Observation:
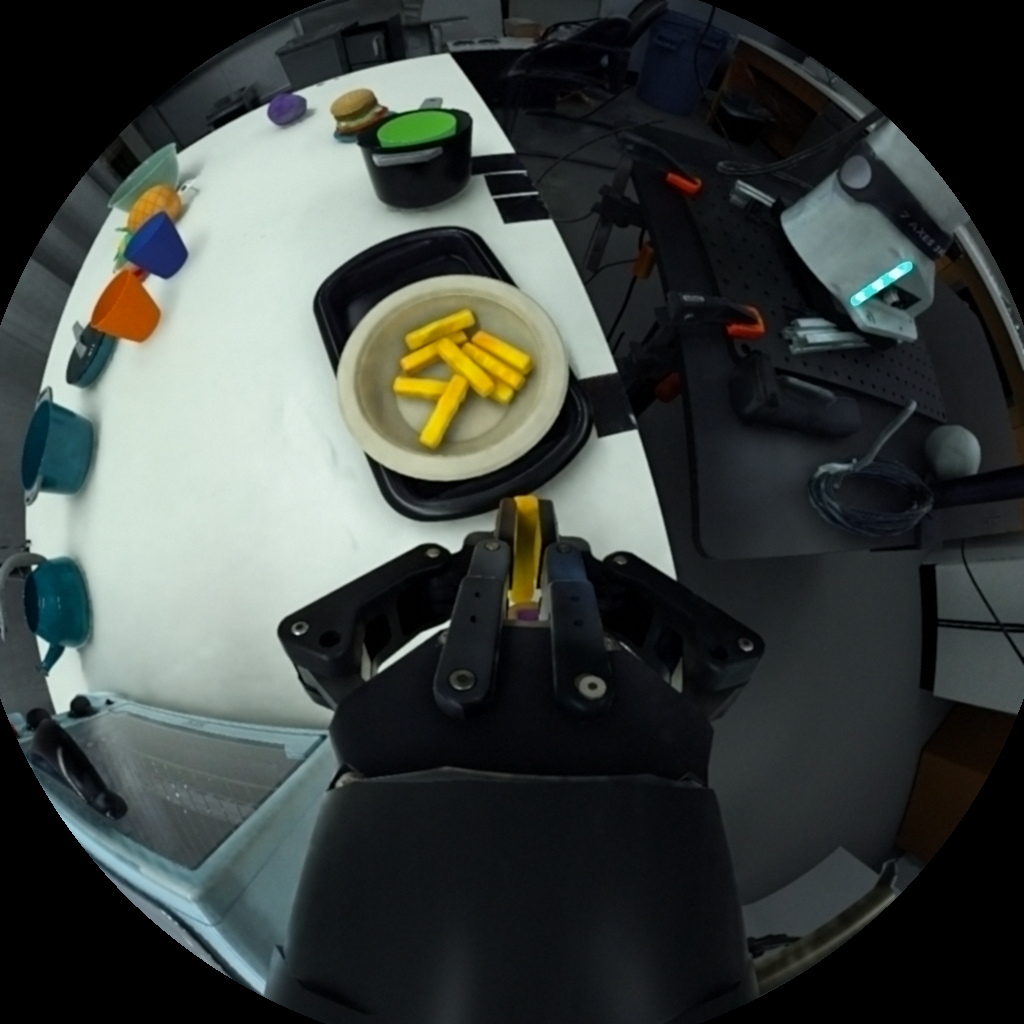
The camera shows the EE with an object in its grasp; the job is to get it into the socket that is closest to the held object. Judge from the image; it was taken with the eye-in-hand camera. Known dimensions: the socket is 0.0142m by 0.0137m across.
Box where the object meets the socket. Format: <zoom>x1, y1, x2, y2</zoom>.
<zoom>420, 510, 610, 700</zoom>
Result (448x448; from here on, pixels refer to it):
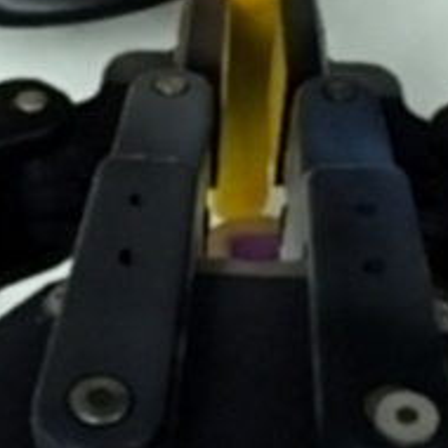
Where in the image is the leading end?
(234, 205)
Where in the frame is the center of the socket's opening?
(261, 257)
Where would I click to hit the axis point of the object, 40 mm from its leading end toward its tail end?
(247, 41)
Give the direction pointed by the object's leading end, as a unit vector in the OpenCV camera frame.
[-0.05, 0.88, 0.47]
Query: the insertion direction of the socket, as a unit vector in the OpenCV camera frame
[-0.06, 0.88, 0.48]
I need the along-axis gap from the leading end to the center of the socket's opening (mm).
19.2 mm
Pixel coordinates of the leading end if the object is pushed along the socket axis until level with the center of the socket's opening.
(228, 268)
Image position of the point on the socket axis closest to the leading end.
(270, 194)
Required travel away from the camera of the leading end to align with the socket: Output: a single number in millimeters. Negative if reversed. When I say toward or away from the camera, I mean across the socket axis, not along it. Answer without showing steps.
4.8
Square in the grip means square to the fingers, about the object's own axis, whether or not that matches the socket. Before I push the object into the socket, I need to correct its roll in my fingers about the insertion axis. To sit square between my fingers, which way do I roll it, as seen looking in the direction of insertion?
Clockwise
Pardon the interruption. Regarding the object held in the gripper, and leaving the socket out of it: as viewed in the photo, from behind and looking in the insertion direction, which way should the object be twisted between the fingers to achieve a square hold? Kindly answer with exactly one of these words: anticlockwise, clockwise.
clockwise
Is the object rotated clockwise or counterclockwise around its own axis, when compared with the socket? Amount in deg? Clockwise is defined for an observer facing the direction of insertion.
counterclockwise, 11°
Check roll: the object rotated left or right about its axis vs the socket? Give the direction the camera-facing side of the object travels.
right
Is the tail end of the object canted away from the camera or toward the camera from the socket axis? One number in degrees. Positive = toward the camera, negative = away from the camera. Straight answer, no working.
0
